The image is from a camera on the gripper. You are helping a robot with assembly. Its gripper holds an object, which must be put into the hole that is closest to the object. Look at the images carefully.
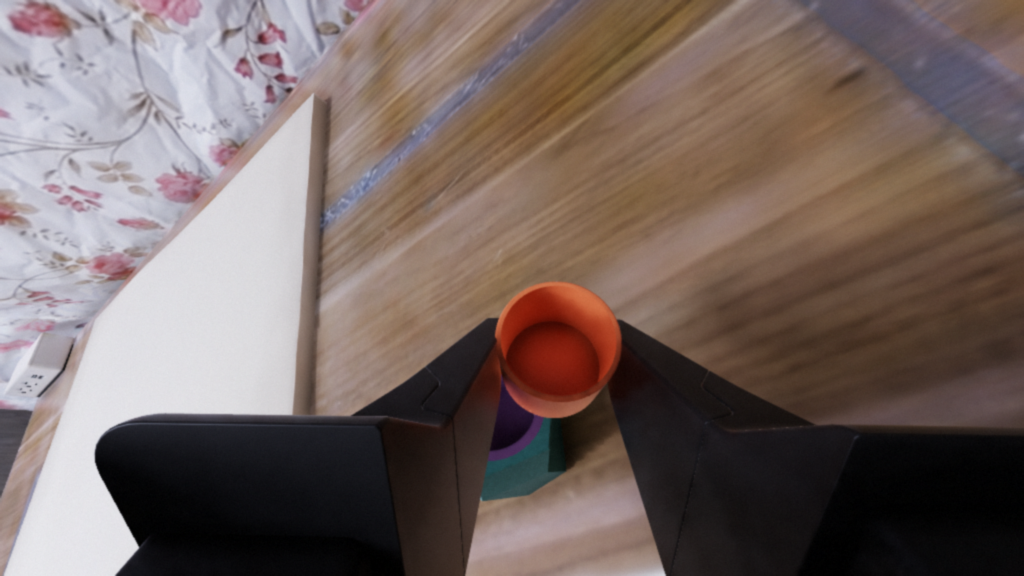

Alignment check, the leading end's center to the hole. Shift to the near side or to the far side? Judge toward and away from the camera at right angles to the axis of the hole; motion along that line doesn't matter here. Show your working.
Leading end at (551, 366), hole at (490, 405)
Gap along the axis ≈ 34.1 mm
Pushed straight in, it lands at (548, 420)
Its miss has a component of 17.8 px to the near side
Scale that way ≈ 2.7 px/mm
Offset = 17.8 / 2.7 = 6.6 mm
Answer: Far side
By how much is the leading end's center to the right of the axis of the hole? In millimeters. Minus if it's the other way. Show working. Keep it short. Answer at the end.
Leading end at (551, 366), hole at (490, 405)
Gap along the axis ≈ 34.1 mm
Pushed straight in, it lands at (548, 420)
Its miss has a component of 57.2 px right
Scale that way ≈ 2.88 px/mm
Offset = 57.2 / 2.88 = 19.9 mm
Answer: 19.9
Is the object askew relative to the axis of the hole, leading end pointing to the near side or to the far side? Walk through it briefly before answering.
If it were straight, the object would be seen about 32° from end-on
It's seen about 16° from end-on
Its tail end leans 32 - 16 = 16° to the near side, so its leading end points to the far side
Answer: Far side
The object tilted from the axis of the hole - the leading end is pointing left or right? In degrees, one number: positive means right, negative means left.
0
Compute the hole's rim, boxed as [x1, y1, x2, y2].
[444, 366, 535, 450]
